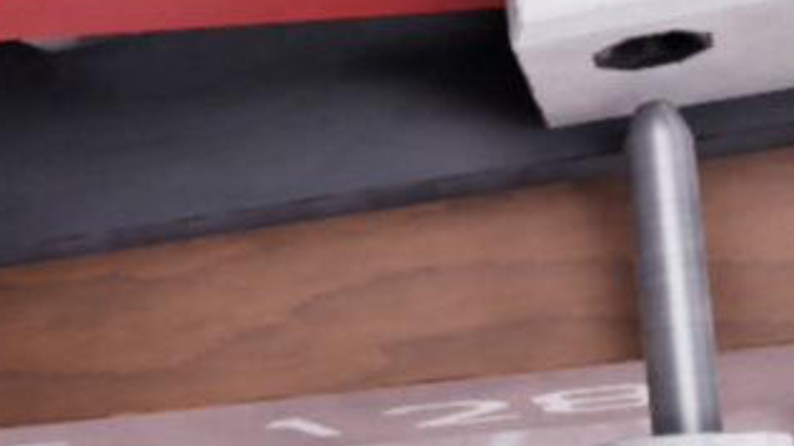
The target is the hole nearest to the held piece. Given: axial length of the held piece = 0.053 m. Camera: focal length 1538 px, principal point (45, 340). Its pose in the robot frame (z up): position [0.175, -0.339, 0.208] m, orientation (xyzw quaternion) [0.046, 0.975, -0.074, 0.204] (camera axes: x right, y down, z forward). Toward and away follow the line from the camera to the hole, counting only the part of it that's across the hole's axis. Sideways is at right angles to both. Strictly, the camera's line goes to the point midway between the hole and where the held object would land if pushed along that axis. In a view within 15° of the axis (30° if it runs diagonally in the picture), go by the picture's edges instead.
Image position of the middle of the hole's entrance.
(651, 50)
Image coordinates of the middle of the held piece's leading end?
(654, 103)
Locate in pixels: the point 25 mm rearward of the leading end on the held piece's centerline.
(686, 424)
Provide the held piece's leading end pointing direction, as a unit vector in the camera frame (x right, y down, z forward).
[-0.04, -0.99, 0.15]
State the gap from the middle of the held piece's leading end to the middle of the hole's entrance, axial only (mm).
1 mm
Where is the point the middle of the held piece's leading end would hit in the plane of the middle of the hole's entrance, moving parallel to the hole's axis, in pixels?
(652, 89)
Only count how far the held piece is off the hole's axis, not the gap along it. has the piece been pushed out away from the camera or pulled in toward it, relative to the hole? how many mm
pushed out away from the camera, 10 mm
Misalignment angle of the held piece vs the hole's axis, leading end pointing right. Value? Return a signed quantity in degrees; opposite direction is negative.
1
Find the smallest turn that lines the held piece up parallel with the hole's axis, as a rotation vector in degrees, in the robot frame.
[0, 0, 1]
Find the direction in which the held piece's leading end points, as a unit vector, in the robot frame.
[-0.02, -1.00, 0.01]
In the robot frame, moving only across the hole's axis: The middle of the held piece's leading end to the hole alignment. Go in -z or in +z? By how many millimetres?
+z, 10 mm
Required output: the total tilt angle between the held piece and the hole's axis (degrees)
1°
